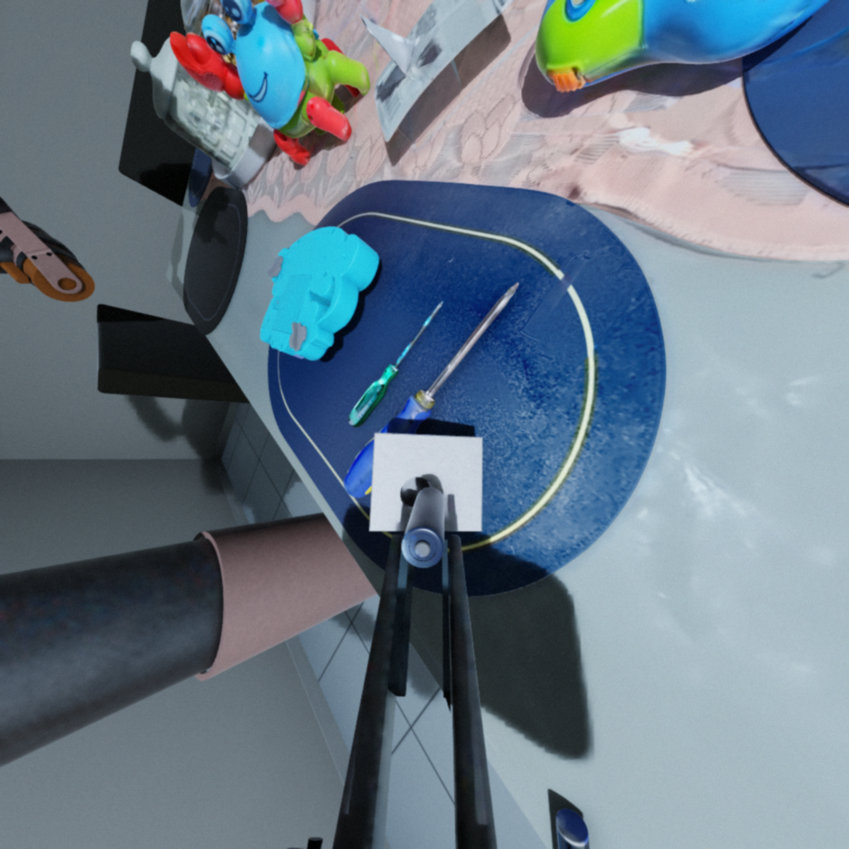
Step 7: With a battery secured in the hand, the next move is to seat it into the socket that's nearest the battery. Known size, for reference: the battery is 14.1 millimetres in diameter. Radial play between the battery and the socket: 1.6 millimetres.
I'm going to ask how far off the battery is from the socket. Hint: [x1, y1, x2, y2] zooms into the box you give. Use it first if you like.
[380, 460, 480, 560]
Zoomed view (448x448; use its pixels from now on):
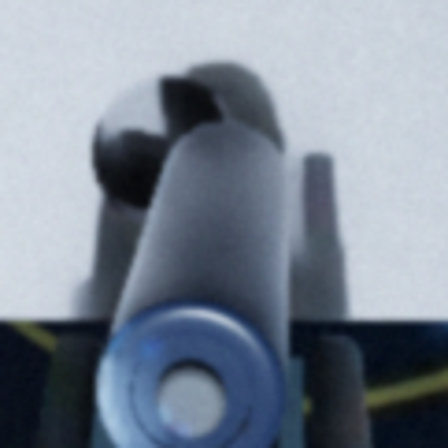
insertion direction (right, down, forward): [-0.12, 0.11, 0.99]

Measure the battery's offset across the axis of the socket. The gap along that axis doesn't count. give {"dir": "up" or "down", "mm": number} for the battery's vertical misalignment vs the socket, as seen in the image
{"dir": "down", "mm": 3}

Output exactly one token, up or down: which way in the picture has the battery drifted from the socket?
down
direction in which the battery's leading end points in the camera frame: [0.07, -0.05, 1.00]
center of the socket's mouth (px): (166, 151)

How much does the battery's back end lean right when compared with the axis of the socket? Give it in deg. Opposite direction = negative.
-11

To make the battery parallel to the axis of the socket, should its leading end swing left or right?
left

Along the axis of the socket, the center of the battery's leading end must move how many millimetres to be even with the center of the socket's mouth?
Unclear when looking along the axis: roughly 0 to 13 mm. A look from the side would help.

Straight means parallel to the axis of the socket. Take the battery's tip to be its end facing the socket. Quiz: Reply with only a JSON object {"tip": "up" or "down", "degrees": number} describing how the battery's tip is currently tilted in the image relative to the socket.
{"tip": "up", "degrees": 9}

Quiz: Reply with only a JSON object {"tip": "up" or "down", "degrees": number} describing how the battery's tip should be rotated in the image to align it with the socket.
{"tip": "down", "degrees": 9}
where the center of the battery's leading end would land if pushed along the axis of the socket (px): (217, 173)
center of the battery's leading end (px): (225, 182)
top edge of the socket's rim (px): (166, 75)
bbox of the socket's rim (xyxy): [91, 75, 240, 228]
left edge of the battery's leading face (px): (162, 179)
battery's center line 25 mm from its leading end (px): (211, 269)
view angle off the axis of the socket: 9°
